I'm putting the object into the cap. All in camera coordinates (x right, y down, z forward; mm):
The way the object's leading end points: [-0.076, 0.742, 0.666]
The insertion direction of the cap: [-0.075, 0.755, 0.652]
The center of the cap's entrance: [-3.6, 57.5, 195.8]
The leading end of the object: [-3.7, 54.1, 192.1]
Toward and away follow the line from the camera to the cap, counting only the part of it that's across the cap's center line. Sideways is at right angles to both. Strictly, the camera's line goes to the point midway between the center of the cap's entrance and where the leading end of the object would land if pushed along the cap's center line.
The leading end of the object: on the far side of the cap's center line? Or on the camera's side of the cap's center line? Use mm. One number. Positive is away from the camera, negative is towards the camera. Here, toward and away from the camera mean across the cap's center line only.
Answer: -0.6

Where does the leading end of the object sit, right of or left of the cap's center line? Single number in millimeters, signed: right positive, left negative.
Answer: -0.4

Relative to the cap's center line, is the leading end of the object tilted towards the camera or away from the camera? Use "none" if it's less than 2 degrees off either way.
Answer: none
